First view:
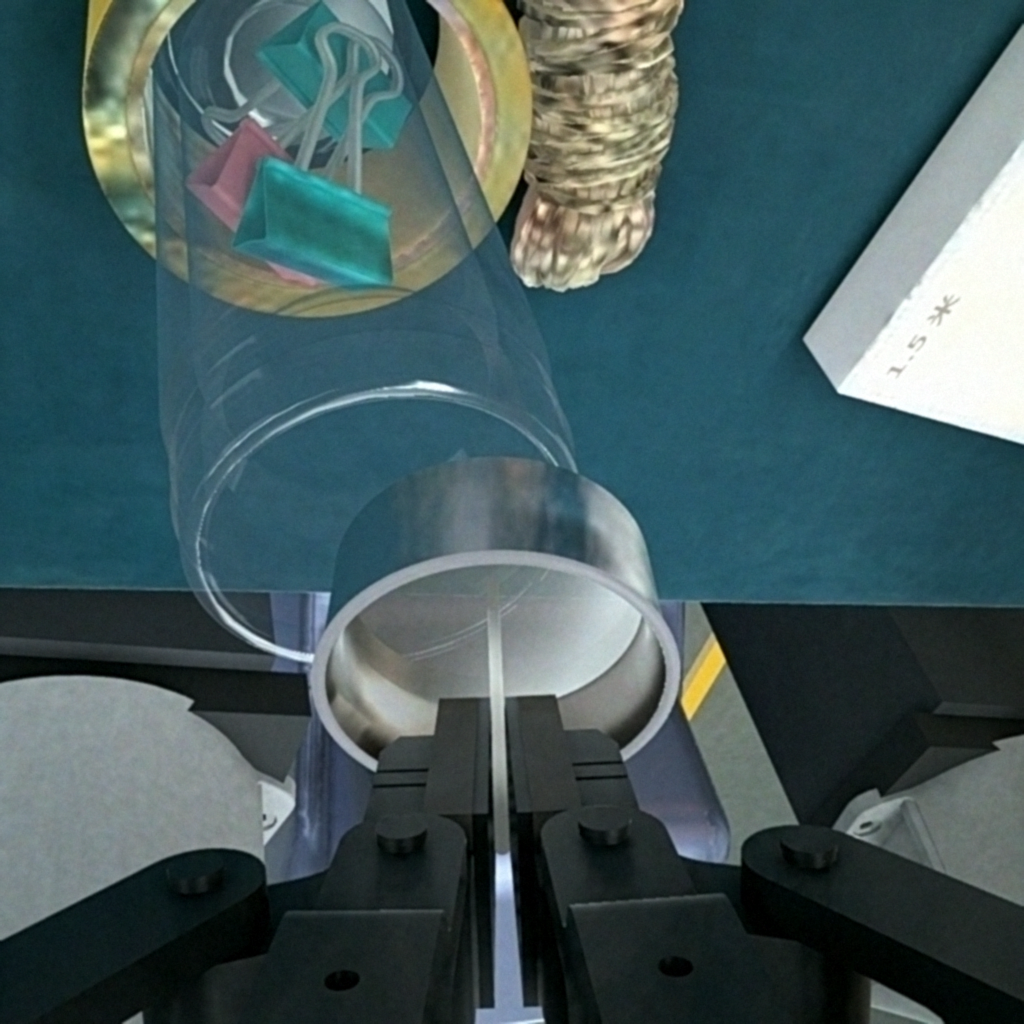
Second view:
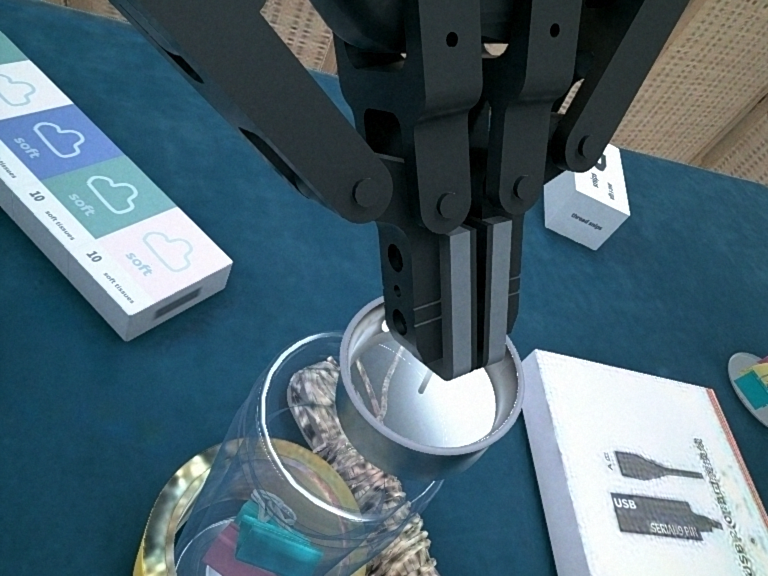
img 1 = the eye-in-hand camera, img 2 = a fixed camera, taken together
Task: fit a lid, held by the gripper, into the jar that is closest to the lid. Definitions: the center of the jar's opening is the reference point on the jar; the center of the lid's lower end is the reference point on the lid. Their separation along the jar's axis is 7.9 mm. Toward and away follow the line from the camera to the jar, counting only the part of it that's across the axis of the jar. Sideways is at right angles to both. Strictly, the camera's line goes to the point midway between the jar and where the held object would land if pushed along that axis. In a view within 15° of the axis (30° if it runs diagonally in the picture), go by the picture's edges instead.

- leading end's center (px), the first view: (492, 579)
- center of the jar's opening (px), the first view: (389, 541)
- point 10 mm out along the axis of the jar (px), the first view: (399, 589)
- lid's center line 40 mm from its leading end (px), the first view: (500, 800)
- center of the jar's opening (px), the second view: (360, 416)
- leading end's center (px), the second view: (415, 402)
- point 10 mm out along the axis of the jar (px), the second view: (372, 400)
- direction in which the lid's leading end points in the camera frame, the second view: [-0.19, 0.63, 0.76]
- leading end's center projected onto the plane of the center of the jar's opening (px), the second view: (404, 414)
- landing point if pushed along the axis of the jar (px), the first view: (481, 542)
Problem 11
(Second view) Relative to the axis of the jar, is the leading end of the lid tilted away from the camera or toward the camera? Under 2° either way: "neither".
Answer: away
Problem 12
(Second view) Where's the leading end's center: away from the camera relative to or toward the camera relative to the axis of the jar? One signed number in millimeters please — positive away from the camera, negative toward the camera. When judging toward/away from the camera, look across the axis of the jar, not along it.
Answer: 11
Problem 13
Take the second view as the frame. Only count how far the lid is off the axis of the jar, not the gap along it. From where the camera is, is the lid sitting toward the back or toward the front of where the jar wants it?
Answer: back
